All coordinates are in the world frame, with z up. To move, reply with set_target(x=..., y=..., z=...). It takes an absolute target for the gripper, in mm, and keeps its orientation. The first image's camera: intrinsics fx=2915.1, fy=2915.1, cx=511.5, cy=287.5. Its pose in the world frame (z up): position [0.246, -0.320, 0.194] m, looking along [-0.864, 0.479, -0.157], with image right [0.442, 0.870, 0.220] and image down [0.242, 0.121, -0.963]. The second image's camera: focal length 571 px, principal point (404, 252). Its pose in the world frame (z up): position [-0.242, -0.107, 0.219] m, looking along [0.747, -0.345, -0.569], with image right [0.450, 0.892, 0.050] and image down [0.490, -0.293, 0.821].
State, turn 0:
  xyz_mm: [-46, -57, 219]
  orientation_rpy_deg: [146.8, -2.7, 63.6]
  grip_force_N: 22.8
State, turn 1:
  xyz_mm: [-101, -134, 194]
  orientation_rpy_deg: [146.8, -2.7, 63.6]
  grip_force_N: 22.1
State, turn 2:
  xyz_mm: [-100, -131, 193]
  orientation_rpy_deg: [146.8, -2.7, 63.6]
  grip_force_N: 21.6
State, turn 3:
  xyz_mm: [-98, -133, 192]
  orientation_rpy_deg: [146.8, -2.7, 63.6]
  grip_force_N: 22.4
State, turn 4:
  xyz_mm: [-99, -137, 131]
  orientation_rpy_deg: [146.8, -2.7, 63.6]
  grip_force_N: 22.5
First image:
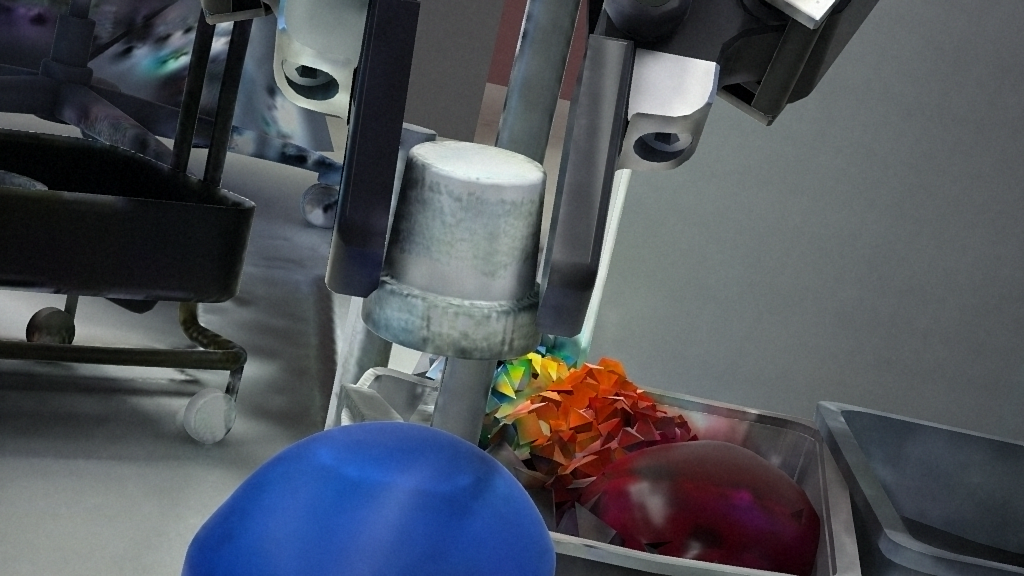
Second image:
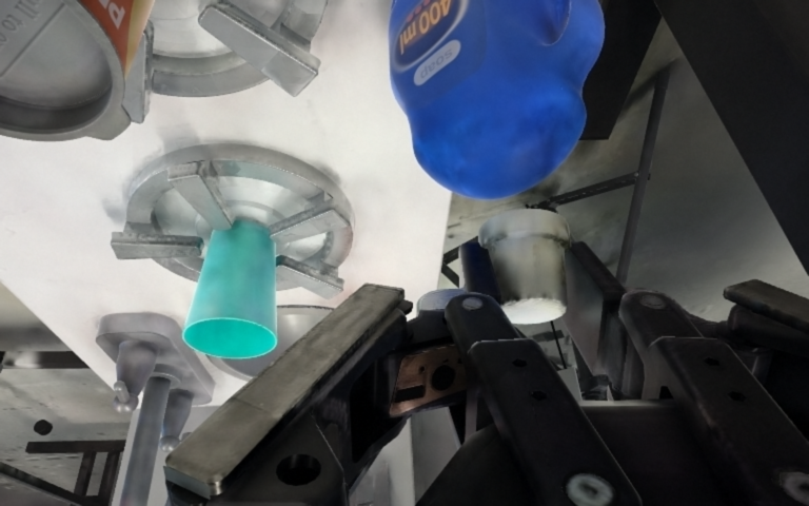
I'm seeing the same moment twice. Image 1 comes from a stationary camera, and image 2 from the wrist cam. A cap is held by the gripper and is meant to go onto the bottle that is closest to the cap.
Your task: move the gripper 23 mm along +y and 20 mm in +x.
set_target(x=-79, y=-114, z=131)
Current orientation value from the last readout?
[146.8, -2.7, 63.6]
